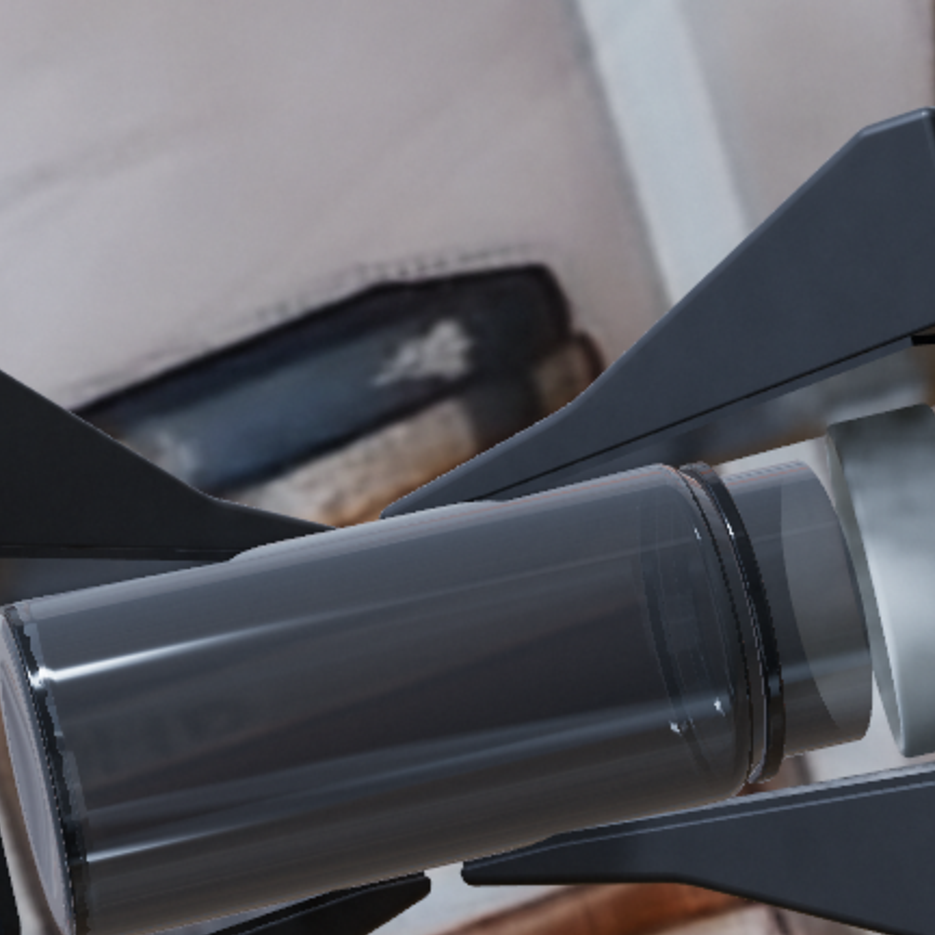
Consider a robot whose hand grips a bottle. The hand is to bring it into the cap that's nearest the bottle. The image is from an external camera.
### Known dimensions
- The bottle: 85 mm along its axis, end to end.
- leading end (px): (825, 600)
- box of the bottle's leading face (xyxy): [780, 459, 872, 741]
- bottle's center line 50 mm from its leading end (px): (365, 703)
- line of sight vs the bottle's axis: 76.1°
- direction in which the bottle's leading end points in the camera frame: [0.96, -0.21, 0.21]
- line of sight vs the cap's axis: 86.3°
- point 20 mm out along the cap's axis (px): (676, 635)
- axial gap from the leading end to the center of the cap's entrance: 3.7 mm
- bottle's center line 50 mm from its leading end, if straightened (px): (361, 707)
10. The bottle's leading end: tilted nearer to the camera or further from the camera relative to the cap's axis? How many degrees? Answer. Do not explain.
further, 10.6°
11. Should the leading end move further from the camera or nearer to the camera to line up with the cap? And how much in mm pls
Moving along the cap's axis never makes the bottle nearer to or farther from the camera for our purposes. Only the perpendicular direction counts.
Unclear from this view: probably between 17.0 mm nearer and 2.0 mm nearer. I'd look again from closer, or from another side.
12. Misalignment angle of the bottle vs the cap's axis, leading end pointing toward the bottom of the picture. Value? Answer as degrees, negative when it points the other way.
0.4
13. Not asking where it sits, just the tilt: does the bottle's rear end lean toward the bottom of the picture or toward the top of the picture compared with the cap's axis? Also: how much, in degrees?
up, 0.4°
